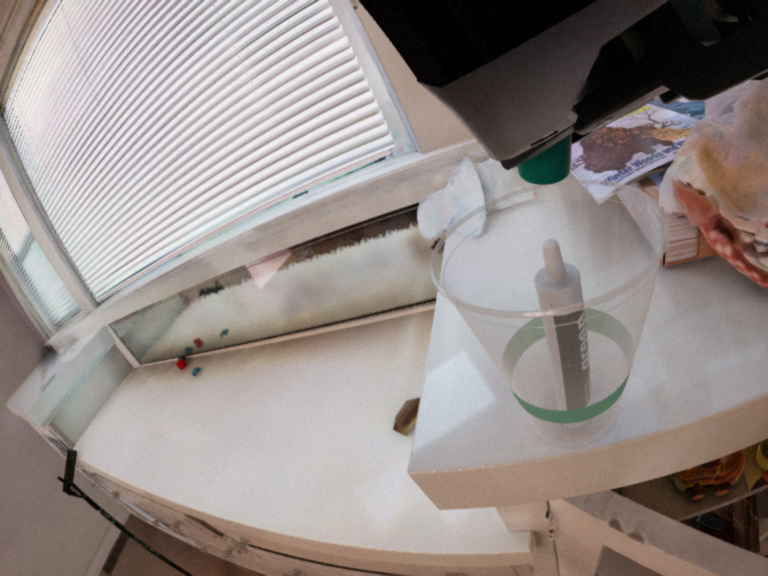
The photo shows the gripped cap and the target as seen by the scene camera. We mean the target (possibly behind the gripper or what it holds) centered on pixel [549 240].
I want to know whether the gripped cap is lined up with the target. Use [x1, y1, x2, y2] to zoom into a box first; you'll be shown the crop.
[480, 130, 610, 260]
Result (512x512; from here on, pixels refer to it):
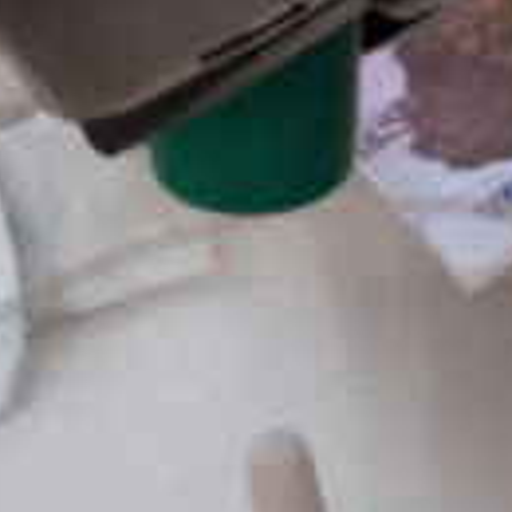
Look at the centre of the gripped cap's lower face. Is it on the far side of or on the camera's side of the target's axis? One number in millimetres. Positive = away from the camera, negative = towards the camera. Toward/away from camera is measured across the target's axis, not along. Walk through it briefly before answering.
Leading end at (254, 159), target at (272, 433)
Gap along the axis ≈ 26.4 mm
Pushed straight on, it lands at (321, 443)
Its miss has a component of 19.9 px towards the camera
Scale that way ≈ 5.73 px/mm
Offset = 19.9 / 5.73 = 3.5 mm
=> -3.5
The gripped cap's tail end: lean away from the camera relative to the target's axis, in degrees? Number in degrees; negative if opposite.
-11
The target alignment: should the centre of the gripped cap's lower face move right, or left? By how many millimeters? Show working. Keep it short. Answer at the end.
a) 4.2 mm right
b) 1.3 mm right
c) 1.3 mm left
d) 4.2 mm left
Leading end at (254, 159), target at (272, 433)
Gap along the axis ≈ 26.4 mm
Pushed straight on, it lands at (321, 443)
Its miss has a component of 46.0 px right
Scale that way ≈ 11.02 px/mm
Offset = 46.0 / 11.02 = 4.2 mm
=> d
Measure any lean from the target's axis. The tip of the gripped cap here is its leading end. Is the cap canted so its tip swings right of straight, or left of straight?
Left
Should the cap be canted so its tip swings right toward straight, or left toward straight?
Right
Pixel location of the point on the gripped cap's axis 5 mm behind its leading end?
(252, 103)
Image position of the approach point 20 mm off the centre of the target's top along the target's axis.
(221, 228)
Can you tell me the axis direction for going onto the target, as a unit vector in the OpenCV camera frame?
[0.41, 0.78, 0.46]
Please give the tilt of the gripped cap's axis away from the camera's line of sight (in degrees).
61
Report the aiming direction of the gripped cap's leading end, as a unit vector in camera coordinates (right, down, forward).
[0.28, 0.67, 0.68]
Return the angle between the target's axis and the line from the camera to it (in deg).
60
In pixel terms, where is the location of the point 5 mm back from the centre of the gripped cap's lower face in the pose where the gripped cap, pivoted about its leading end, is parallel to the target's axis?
(238, 100)
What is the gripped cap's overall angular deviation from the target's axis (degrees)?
16
